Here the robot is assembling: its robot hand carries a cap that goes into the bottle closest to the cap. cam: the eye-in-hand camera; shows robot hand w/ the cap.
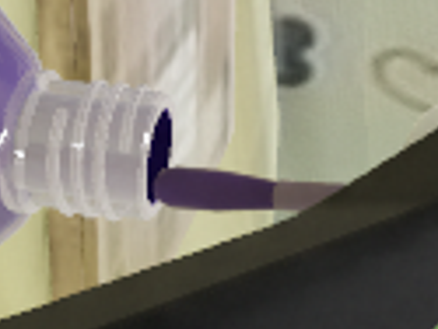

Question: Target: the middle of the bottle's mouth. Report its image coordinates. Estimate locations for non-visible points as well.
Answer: (160, 156)
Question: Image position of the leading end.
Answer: (162, 186)
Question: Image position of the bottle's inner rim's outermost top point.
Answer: (167, 108)
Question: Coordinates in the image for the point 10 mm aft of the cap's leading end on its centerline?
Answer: (256, 193)
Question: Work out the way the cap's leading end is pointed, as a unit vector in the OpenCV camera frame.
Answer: [-0.91, -0.02, 0.41]
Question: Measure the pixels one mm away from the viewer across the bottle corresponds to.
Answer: 2.6
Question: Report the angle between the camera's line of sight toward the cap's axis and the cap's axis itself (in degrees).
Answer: 54°
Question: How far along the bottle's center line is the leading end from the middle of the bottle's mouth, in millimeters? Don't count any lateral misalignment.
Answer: 2.0 mm
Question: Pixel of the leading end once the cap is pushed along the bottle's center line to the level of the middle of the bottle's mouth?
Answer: (140, 183)
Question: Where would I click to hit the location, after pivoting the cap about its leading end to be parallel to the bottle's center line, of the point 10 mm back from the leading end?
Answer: (271, 200)
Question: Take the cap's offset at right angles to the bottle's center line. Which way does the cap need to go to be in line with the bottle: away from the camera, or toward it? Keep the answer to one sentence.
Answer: It needs to go away from the camera.
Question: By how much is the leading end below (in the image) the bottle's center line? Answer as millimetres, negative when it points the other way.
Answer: 2.7
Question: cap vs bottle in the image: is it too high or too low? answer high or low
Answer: low
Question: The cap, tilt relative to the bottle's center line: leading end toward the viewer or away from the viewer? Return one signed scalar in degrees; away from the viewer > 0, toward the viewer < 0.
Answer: 22
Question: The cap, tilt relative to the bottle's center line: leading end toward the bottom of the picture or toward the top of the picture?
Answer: Down
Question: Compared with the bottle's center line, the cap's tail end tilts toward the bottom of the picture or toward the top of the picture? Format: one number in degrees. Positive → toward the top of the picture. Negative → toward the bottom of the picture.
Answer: 3
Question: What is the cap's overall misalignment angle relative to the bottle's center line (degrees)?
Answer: 22°
